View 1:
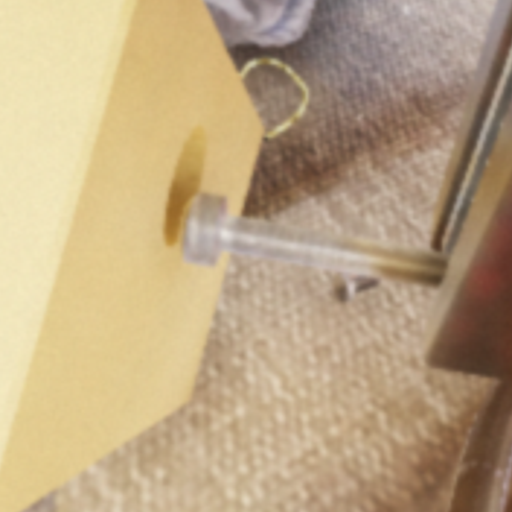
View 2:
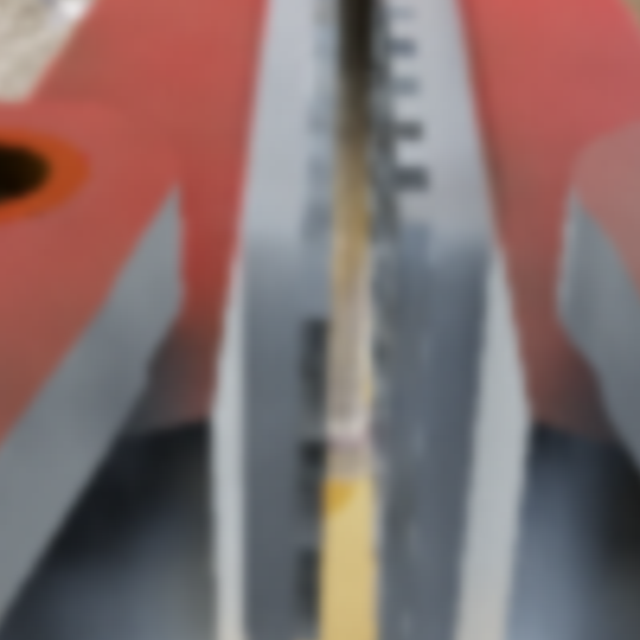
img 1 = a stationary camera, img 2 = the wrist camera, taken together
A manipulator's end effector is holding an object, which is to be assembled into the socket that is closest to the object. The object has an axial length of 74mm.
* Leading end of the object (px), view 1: (183, 225)
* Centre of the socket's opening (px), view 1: (185, 186)
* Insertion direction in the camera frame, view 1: [-0.96, -0.25, 0.12]
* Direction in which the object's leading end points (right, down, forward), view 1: [-0.98, -0.17, 0.06]
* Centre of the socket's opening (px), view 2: (275, 474)
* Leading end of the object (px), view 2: (340, 465)
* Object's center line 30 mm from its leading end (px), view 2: (352, 94)
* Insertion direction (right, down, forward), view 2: [-0.12, 0.86, 0.50]
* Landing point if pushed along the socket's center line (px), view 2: (337, 481)
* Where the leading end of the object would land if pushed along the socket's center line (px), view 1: (169, 221)
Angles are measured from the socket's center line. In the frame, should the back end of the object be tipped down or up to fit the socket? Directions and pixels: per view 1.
down
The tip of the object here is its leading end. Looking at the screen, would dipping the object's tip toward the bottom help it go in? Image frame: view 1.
No
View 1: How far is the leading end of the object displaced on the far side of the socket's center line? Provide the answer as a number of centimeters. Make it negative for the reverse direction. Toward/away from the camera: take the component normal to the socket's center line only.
-0.28
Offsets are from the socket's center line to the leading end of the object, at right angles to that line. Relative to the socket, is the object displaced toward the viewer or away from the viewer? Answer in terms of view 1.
Toward the viewer
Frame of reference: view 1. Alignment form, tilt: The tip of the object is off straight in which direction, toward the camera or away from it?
The tip is off straight by 3° toward the camera.
